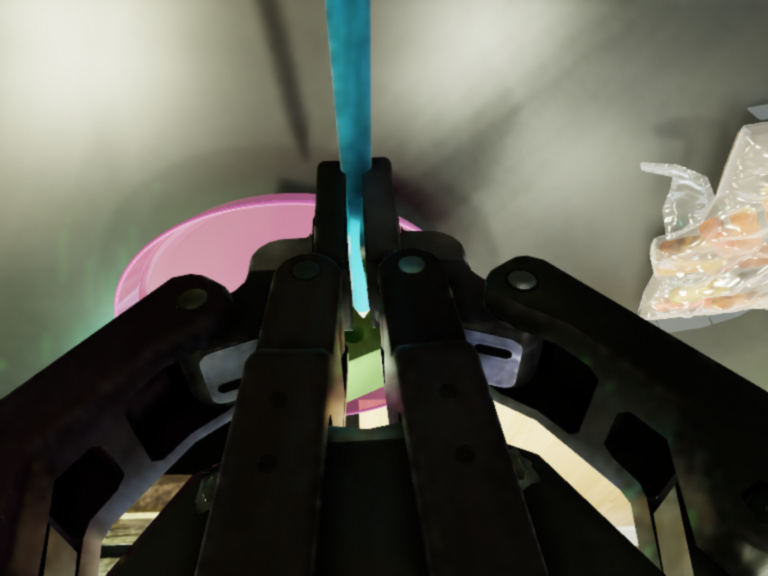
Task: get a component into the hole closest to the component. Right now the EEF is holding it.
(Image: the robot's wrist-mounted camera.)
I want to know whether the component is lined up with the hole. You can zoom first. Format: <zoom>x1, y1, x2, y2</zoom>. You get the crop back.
<zoom>270, 250, 410, 390</zoom>
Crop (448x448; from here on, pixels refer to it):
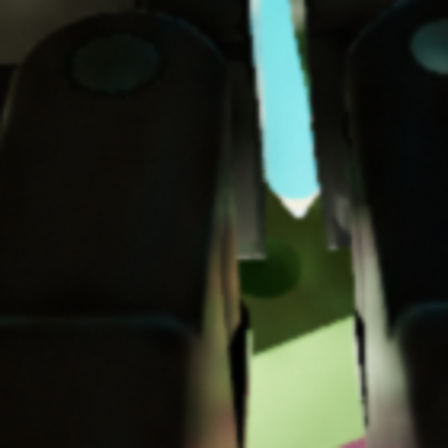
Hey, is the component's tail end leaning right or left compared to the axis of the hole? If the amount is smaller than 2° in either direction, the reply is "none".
Left
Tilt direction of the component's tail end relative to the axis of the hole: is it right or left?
Left
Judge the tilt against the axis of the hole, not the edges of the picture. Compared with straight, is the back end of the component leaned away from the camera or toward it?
Toward the camera
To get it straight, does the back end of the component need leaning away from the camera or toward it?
Away from the camera
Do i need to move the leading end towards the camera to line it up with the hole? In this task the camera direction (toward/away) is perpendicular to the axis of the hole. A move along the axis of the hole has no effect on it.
No
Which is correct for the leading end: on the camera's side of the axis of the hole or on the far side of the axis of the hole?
Camera's side
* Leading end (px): (298, 213)
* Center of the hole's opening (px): (263, 266)
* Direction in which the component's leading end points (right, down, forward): [-0.02, 0.39, 0.92]
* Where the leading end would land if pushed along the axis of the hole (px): (283, 283)
